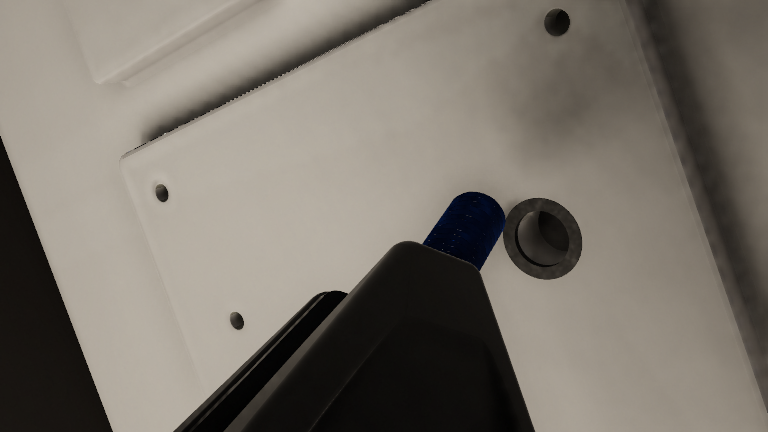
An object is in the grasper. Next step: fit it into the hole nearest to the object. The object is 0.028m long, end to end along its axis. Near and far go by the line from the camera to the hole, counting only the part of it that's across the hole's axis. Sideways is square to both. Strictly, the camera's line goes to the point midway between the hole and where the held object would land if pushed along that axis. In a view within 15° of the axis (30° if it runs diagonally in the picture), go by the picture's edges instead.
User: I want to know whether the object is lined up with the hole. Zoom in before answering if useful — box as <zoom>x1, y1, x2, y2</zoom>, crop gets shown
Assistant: <zoom>410, 80, 650, 320</zoom>
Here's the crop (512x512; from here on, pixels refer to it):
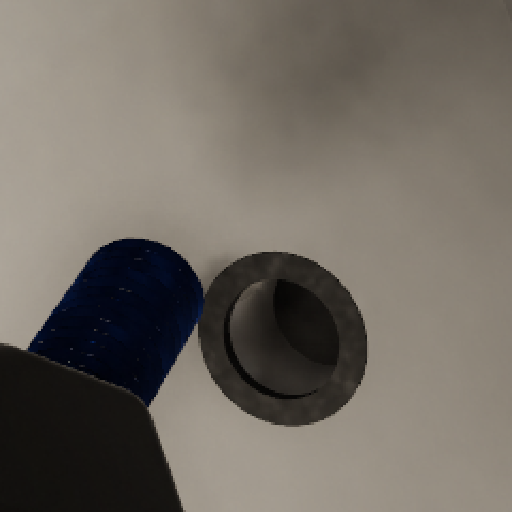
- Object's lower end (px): (143, 290)
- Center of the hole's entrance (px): (280, 339)
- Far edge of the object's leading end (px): (98, 317)
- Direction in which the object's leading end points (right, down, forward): [0.39, -0.48, 0.79]
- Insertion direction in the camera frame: [0.54, -0.23, 0.81]
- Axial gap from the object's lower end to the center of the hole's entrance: 12.9 mm
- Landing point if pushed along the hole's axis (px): (226, 248)
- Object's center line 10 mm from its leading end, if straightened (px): (69, 328)
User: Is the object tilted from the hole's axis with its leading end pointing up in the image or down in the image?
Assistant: Up
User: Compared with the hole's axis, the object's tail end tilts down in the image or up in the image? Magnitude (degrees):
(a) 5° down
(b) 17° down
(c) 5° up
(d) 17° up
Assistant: b
